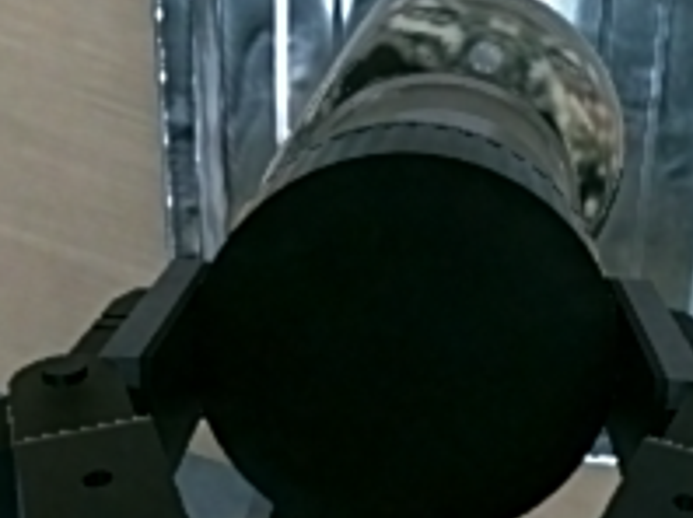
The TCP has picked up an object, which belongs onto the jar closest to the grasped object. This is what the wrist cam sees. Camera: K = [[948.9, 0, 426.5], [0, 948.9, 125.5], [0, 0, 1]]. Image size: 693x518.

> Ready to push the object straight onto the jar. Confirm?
Not yet. Swing the object's tail end 5° away from the viewer, pivoting on its leading end. Shift the object 3 mm to the right and 3 mm away from the viewer. Then push it straight on.

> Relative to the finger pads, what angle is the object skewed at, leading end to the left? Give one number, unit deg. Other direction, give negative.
0

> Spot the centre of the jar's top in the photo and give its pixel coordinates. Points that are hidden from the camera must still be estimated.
(432, 241)

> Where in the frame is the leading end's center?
(410, 306)

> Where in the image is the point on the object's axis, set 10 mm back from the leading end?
(408, 333)

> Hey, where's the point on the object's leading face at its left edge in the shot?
(218, 294)

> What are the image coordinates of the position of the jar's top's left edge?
(294, 231)

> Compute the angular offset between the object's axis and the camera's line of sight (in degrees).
24

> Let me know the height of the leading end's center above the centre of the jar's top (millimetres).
34

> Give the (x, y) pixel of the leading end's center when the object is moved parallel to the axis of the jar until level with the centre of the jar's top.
(417, 224)

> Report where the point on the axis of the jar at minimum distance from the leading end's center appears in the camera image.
(428, 326)
